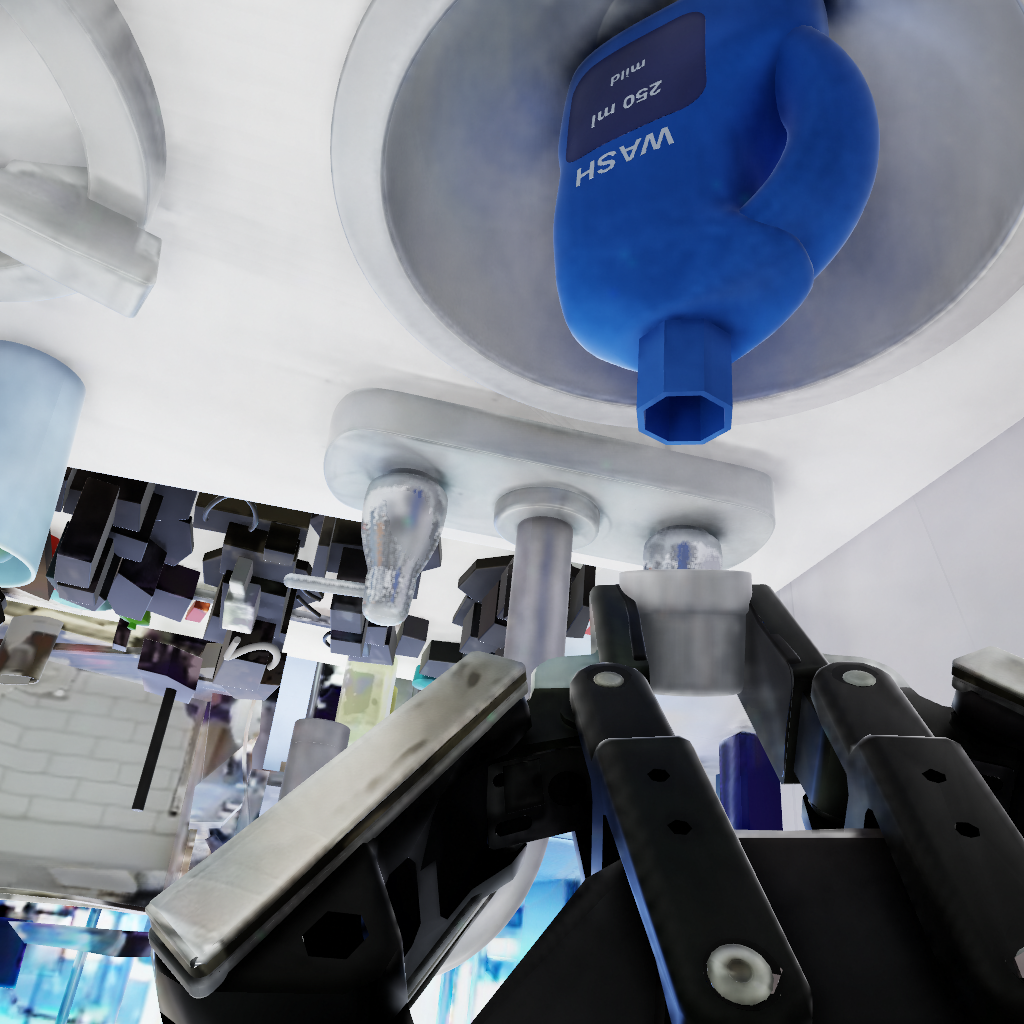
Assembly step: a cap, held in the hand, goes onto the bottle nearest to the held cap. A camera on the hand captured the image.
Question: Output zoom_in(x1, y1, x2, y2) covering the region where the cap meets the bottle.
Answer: zoom_in(350, 250, 860, 760)
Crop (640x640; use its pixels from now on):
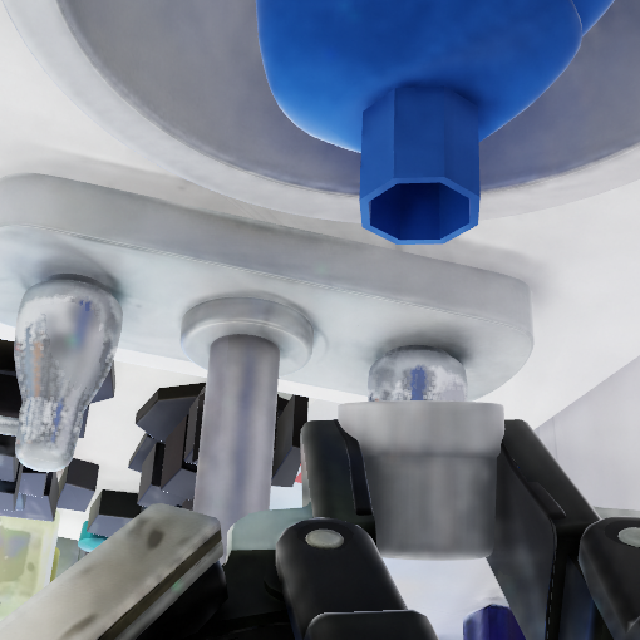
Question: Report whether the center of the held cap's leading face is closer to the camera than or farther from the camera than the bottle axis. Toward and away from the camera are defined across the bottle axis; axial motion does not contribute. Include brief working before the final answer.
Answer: Leading end at [419, 404], bottle at [419, 213]
Gap along the axis ≈ 29.8 mm
Pushed straight on, it lands at [419, 244]
Its miss has a component of 31.7 px farther from the camera
Scale that way ≈ 3.41 px/mm
Offset = 31.7 / 3.41 = 9.3 mm
Answer: farther
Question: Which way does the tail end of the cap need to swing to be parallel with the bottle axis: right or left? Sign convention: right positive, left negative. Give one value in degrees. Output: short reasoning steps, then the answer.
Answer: Leading end at [419, 404]
20 mm back along its center line: [421, 534]
If it were straight, that would be at [420, 528]
The difference has a component of 1.1 px right
At about 6.79 px/mm, that's 1.1 / 6.79 = 0.2 mm
Its tail end leans asin(0.2 / 20) = 1° that way, so its leading end points left
Answer: -1
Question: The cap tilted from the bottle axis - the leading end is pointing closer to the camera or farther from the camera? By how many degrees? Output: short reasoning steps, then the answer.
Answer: If it were straight, the cap would be seen about 65° from end-on
It's seen about 87° from end-on
Its tail end leans 87 - 65 = 22° farther from the camera, so its leading end points closer to the camera
Answer: closer, 22°
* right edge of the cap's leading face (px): [504, 404]
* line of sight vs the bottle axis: 55°
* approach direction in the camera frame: [0.09, -0.88, 0.47]
